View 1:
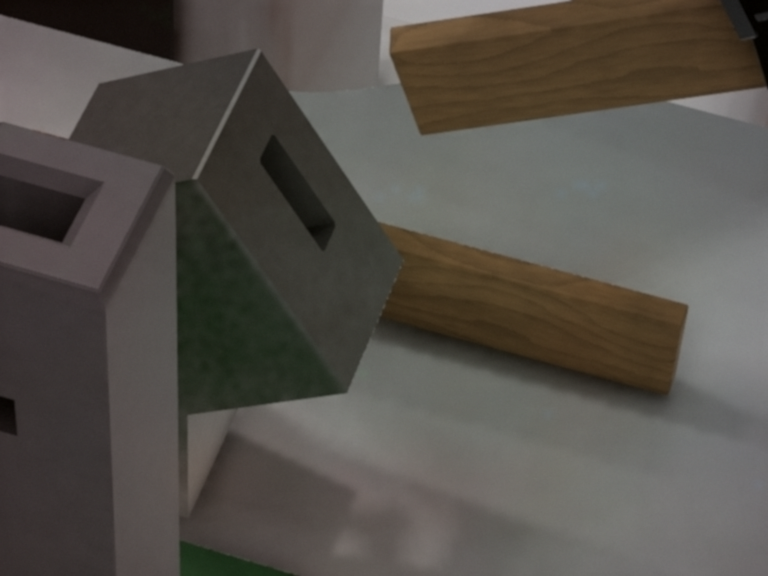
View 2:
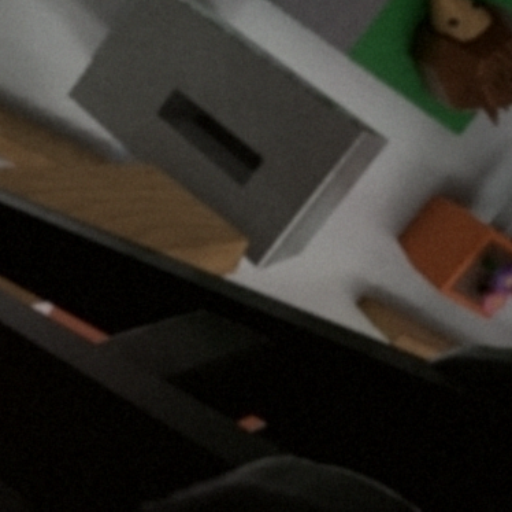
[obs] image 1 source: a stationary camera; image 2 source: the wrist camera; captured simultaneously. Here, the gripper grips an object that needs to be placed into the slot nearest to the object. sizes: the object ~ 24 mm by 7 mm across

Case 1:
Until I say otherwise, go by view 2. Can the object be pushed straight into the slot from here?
No. Tilt the object's tail end 21 degrees toward the camera, pivoting on its leading end. Turn it 10 degrees clockwise, as seen from its tail end. Shift the object 15 mm up in the image and 7 mm away from the camera. Then slide it straight in.
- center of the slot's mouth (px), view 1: (298, 193)
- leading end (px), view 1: (405, 82)
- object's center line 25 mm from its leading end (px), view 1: (538, 63)
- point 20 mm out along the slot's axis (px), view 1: (384, 177)
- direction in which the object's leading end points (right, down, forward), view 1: [-0.97, 0.13, 0.22]
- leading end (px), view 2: (191, 216)
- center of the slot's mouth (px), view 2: (207, 135)
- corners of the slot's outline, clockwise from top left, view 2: (175, 86), (265, 159), (242, 188), (155, 114)
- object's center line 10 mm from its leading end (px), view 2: (152, 219)
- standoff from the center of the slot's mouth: 30 mm
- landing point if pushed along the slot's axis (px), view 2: (240, 210)
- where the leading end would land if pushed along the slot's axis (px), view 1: (273, 109)
